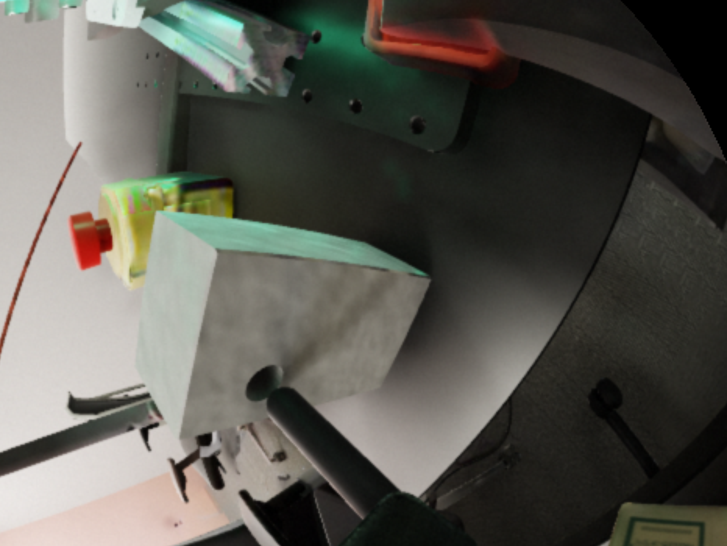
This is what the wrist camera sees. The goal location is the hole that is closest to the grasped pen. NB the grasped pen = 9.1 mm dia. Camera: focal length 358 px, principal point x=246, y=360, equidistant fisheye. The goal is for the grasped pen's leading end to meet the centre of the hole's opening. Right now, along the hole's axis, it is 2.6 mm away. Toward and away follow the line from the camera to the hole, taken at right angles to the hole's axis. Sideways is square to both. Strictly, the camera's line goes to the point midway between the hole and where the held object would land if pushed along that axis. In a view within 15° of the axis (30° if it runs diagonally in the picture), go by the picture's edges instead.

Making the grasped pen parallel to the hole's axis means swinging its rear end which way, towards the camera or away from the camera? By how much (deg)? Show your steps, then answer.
If it were straight, the grasped pen would be seen about 57° from end-on
It's seen about 53° from end-on
Its rear end leans 57 - 53 = 4° towards the camera, so its leading end points away from the camera
Final answer: Away, 4°

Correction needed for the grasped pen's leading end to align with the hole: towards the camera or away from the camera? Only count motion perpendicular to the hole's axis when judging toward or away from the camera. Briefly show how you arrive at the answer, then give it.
Leading end at x=277, y=398, hole at x=264, y=383
Gap along the axis ≈ 2.6 mm
Pushed straight in, it lands at x=271, y=392
Its miss has a component of 11.1 px away from the camera
Scale that way ≈ 2.3 px/mm
Offset = 11.1 / 2.3 = 4.8 mm
Final answer: Towards

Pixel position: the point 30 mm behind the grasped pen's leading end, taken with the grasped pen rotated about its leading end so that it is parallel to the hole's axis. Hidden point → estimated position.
x=359, y=484

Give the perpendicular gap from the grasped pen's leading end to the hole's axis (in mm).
4.8 mm
